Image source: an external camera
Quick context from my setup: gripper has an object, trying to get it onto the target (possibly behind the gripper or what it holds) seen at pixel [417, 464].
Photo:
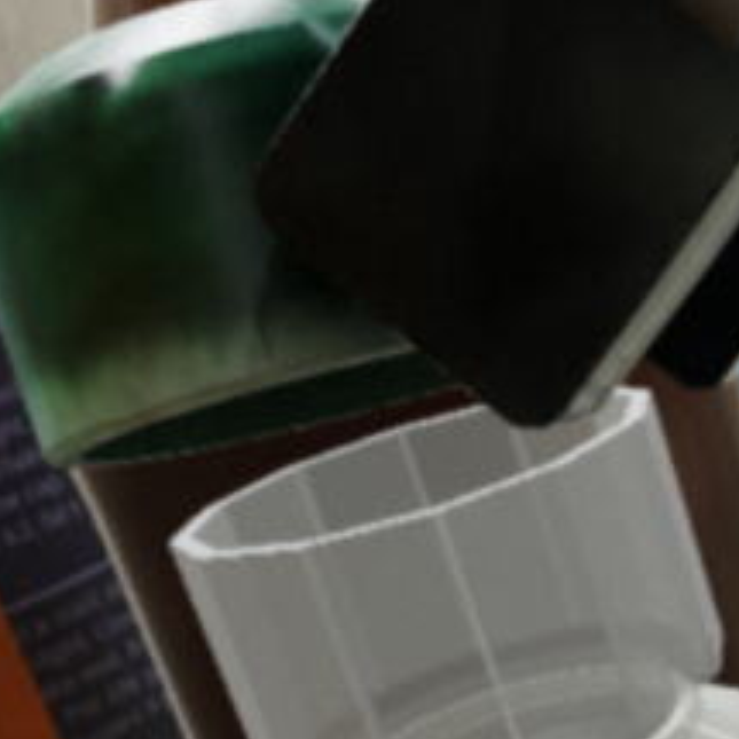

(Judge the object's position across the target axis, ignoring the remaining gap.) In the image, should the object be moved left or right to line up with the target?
Right
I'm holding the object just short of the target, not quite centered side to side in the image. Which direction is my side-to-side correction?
Rightward.
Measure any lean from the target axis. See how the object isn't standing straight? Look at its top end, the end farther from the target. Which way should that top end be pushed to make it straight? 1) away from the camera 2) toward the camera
2
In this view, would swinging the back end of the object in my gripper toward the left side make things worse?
No
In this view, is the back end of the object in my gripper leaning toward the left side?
No
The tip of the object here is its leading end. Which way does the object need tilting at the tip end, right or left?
Right
